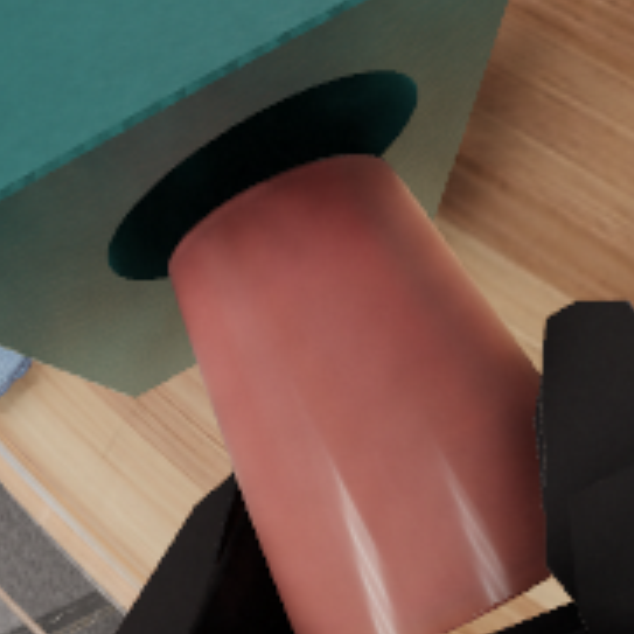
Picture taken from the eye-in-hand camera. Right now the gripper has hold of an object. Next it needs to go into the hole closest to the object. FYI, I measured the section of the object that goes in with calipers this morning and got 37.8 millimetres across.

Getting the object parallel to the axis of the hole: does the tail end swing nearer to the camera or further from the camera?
further
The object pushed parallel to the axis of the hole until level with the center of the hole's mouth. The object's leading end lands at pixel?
(273, 210)
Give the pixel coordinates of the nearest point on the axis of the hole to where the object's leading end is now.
(277, 199)
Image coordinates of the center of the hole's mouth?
(268, 184)
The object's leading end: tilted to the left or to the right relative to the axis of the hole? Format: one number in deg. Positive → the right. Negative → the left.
4.5
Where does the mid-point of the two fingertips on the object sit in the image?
(435, 434)
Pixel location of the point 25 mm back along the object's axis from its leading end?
(367, 393)
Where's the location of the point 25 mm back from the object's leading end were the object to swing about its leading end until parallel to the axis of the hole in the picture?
(382, 386)
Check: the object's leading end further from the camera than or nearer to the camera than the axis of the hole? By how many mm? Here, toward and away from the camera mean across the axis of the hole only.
10.3 mm further
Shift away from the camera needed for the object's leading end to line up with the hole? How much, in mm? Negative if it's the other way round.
-10.3
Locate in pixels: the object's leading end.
(281, 224)
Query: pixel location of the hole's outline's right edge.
(418, 93)
